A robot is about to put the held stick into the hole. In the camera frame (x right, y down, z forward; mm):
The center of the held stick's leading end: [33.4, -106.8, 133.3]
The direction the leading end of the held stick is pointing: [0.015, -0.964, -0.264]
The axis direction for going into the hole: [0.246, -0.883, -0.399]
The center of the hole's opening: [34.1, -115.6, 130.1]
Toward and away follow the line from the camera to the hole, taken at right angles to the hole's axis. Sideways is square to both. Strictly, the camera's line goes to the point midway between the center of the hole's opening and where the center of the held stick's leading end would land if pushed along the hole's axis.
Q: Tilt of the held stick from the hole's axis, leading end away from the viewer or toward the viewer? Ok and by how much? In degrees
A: away, 8°

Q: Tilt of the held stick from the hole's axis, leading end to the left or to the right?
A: left

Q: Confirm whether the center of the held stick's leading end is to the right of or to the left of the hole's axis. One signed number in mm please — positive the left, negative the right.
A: -1.7

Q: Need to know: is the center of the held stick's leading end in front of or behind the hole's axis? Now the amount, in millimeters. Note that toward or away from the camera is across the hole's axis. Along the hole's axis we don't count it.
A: in front, 0.5 mm
